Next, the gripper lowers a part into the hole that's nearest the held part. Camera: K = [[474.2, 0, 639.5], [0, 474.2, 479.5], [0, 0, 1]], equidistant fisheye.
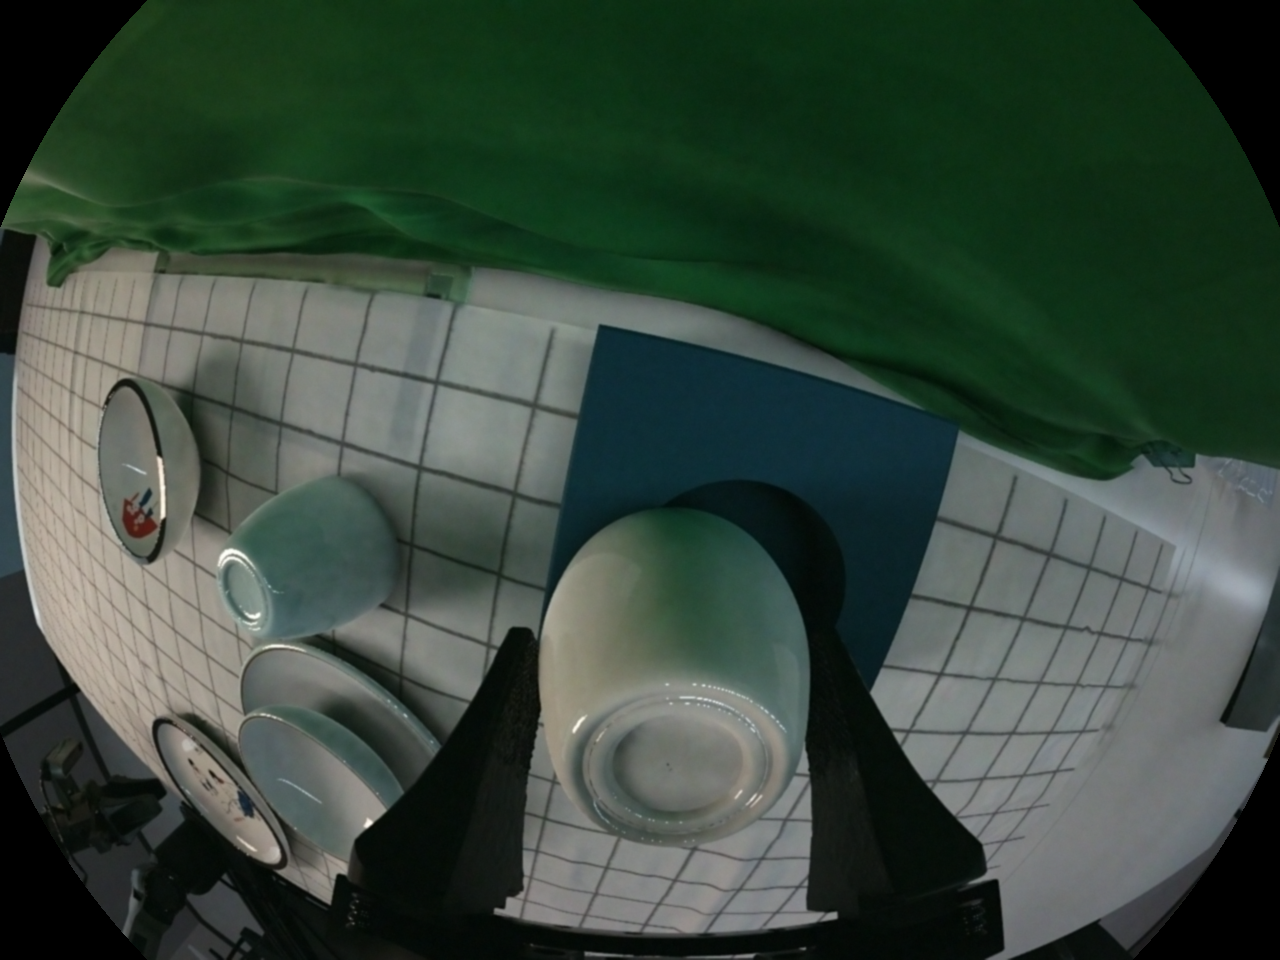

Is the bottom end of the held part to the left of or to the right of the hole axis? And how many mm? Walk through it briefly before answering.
Leading end at (670, 623), hole at (733, 598)
Gap along the axis ≈ 2.9 mm
Pushed straight in, it lands at (670, 620)
Its miss has a component of 66.0 px left
Scale that way ≈ 3.09 px/mm
Offset = 66.0 / 3.09 = 21.4 mm
=> 21.4 mm left

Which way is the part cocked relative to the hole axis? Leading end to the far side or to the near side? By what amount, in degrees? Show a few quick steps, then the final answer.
If it were straight, the part would be seen about 26° from end-on
It's seen about 21° from end-on
Its rear end leans 26 - 21 = 5° to the near side, so its leading end points to the far side
=> 5° to the far side

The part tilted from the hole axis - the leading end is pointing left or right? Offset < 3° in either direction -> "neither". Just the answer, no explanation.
neither

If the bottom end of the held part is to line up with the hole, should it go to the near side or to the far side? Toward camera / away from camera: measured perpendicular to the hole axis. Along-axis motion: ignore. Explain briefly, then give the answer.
Leading end at (670, 623), hole at (733, 598)
Gap along the axis ≈ 2.9 mm
Pushed straight in, it lands at (670, 620)
Its miss has a component of 10.4 px to the far side
Scale that way ≈ 2.77 px/mm
Offset = 10.4 / 2.77 = 3.8 mm
=> Near side

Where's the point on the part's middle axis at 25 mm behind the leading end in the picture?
(671, 657)

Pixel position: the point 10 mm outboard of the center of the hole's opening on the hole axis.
(737, 610)

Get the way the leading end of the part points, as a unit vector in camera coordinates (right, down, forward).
[0.04, -0.07, 1.00]

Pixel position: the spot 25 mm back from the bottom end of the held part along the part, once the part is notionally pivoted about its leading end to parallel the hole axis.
(670, 663)
